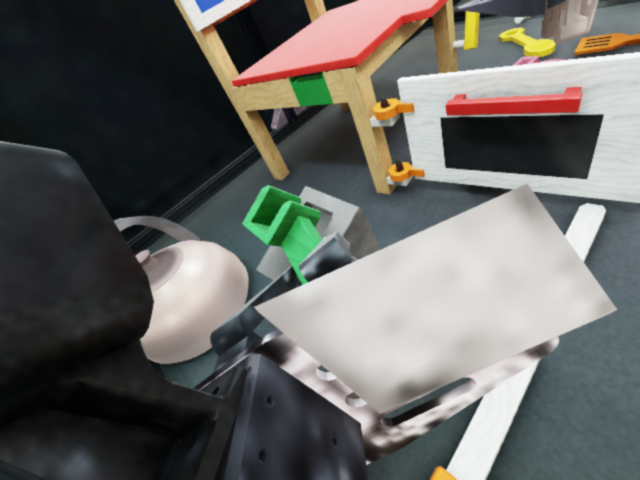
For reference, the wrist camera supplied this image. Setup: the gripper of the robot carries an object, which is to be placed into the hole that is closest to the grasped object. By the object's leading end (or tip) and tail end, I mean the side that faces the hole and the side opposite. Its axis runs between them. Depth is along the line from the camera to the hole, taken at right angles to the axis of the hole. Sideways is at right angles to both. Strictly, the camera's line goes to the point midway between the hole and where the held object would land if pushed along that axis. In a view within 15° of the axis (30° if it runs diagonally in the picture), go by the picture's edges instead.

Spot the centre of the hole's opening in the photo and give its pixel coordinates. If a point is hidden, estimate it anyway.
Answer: (308, 226)
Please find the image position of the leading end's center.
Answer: (300, 222)
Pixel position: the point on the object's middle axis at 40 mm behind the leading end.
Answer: (265, 213)
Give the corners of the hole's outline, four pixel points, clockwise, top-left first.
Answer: (304, 200), (334, 213), (311, 254), (282, 238)
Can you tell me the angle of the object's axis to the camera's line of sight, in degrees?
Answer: 31°
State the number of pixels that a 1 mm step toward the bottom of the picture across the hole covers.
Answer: 1.4
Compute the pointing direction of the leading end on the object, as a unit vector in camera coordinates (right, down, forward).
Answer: [0.45, 0.08, 0.89]
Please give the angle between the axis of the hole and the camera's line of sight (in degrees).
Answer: 33°
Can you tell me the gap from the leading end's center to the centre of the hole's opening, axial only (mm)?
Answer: 15.3 mm
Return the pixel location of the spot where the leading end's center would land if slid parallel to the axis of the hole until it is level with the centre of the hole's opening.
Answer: (309, 230)
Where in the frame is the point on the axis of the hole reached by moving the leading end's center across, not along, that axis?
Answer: (299, 218)
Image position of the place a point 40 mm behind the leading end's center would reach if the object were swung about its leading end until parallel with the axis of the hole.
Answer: (270, 196)
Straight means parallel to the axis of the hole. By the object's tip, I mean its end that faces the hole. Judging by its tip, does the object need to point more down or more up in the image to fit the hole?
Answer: down
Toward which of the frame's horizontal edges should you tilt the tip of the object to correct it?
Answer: Toward the bottom edge
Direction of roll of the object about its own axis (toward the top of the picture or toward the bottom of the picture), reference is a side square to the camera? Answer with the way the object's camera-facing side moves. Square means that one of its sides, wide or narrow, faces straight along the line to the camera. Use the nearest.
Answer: Down
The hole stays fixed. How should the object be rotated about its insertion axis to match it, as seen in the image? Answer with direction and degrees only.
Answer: counterclockwise 10 degrees
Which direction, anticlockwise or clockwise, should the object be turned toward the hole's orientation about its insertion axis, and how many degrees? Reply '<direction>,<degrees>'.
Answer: anticlockwise,10
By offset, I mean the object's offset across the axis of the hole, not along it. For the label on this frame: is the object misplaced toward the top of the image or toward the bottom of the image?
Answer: Bottom
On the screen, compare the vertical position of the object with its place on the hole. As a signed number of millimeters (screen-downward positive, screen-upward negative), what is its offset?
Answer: +1.5 mm
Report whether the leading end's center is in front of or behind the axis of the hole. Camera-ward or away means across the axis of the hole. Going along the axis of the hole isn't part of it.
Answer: In front
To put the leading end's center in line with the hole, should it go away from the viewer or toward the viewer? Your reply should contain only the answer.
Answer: Away
